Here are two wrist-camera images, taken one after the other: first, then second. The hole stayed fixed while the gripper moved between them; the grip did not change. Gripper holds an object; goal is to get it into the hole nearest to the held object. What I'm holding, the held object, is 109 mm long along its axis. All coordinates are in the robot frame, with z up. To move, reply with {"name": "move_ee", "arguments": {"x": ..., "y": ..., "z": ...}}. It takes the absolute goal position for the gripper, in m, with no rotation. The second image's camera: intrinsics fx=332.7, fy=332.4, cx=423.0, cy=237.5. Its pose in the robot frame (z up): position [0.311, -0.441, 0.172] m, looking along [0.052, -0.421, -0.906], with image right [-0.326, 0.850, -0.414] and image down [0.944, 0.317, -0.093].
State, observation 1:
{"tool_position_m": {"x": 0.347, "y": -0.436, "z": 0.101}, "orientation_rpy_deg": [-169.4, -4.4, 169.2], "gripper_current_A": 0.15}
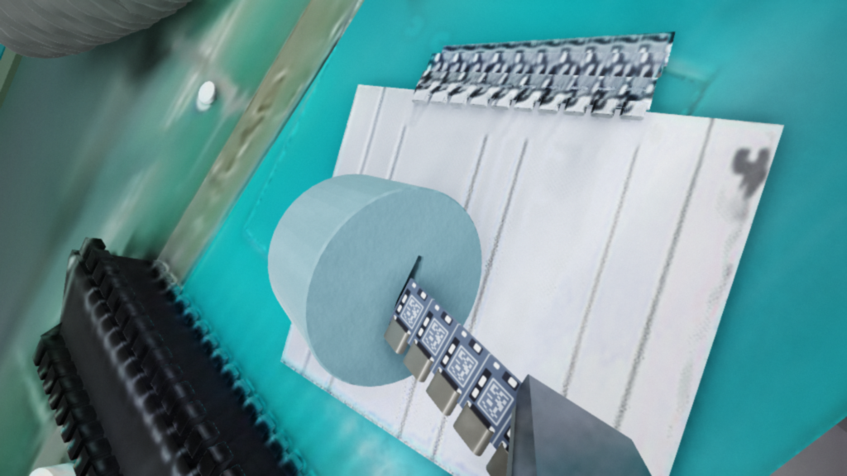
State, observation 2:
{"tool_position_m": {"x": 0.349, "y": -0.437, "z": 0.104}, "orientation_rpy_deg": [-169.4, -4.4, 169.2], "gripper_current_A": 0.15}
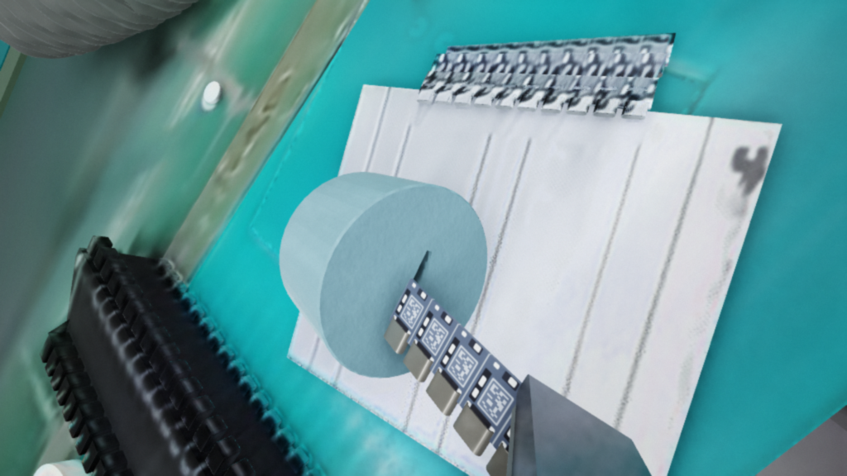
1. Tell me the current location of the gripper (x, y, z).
{"x": 0.349, "y": -0.437, "z": 0.104}

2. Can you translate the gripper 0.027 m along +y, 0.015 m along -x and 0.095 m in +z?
{"name": "move_ee", "arguments": {"x": 0.334, "y": -0.410, "z": 0.199}}
